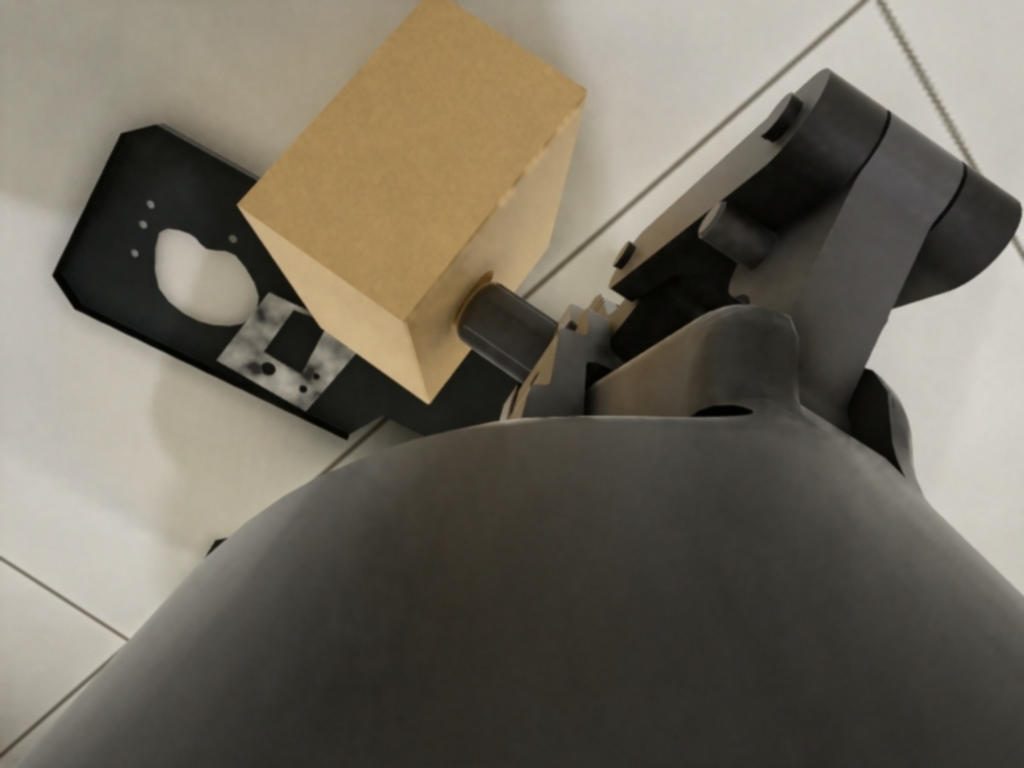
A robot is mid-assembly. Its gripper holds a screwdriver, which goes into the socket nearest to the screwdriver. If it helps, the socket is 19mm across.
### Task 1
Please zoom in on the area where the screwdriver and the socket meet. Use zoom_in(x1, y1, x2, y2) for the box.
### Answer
zoom_in(390, 210, 580, 400)
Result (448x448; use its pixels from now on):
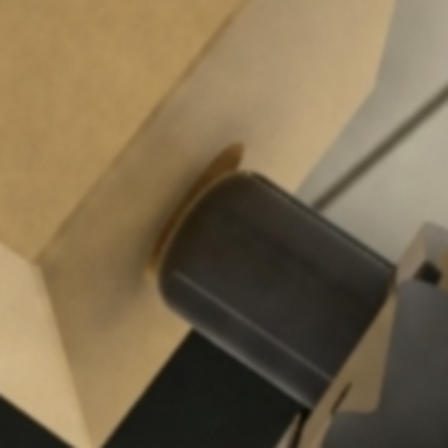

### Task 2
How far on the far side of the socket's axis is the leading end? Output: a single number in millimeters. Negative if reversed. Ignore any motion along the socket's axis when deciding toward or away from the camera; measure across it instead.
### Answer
-5

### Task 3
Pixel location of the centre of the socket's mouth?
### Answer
(195, 211)

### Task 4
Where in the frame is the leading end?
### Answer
(189, 225)

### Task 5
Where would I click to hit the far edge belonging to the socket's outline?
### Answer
(208, 221)

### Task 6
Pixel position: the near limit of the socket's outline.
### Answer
(180, 201)

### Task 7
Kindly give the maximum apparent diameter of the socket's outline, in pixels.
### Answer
168

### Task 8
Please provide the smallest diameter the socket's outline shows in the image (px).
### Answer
34

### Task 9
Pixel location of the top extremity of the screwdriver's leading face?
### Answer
(231, 163)

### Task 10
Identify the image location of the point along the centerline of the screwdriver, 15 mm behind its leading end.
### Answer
(302, 301)

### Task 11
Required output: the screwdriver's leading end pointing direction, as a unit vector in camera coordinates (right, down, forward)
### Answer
[-0.82, -0.57, 0.11]

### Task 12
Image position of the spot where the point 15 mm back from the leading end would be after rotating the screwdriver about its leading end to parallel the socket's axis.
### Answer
(301, 302)

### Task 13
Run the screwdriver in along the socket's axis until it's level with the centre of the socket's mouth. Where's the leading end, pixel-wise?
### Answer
(180, 218)
